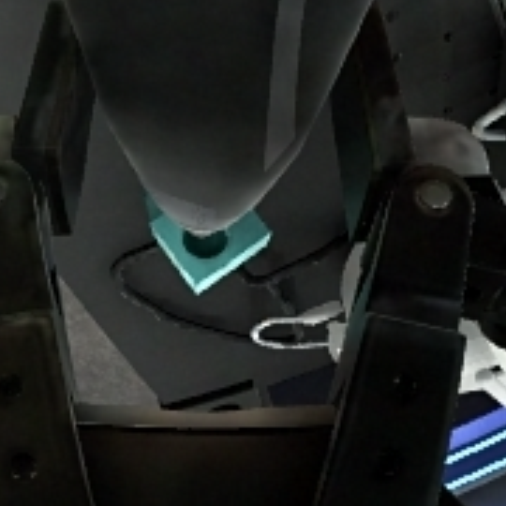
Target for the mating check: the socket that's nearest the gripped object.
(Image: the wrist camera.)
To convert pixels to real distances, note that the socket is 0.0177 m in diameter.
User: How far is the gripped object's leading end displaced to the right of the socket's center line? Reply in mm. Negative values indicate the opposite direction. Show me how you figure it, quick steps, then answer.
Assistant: Leading end at (201, 224), socket at (205, 235)
Gap along the axis ≈ 9.6 mm
Pushed straight in, it lands at (201, 229)
Its miss has a component of 3.6 px to the left
Scale that way ≈ 2.71 px/mm
Offset = 3.6 / 2.71 = 1.3 mm
Answer: -1.3
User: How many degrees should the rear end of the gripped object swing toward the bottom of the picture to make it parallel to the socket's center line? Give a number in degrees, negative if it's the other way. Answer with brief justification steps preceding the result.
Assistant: Leading end at (201, 224)
50 mm back along its center line: (203, 188)
If it were straight, that would be at (201, 192)
The difference has a component of 3.5 px toward the top of the picture
At about 3.21 px/mm, that's 3.5 / 3.21 = 1.1 mm
Its rear end leans asin(1.1 / 50) = 1° that way, so its leading end points toward the bottom of the picture
Answer: 1
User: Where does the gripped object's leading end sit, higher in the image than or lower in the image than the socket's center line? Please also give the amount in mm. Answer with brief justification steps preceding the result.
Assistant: Leading end at (201, 224), socket at (205, 235)
Gap along the axis ≈ 9.6 mm
Pushed straight in, it lands at (201, 229)
Its miss has a component of 6.9 px toward the top of the picture
Scale that way ≈ 2.6 px/mm
Offset = 6.9 / 2.6 = 2.7 mm
Answer: 2.7 mm higher
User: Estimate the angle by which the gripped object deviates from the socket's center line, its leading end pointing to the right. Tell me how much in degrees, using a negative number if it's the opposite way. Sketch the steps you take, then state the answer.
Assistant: Leading end at (201, 224)
50 mm back along its center line: (203, 188)
If it were straight, that would be at (201, 192)
The difference has a component of 2.8 px to the right
At about 3.37 px/mm, that's 2.8 / 3.37 = 0.8 mm
Its rear end leans asin(0.8 / 50) = 1° that way, so its leading end points to the left
Answer: -1
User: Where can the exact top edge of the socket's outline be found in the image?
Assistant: (204, 212)
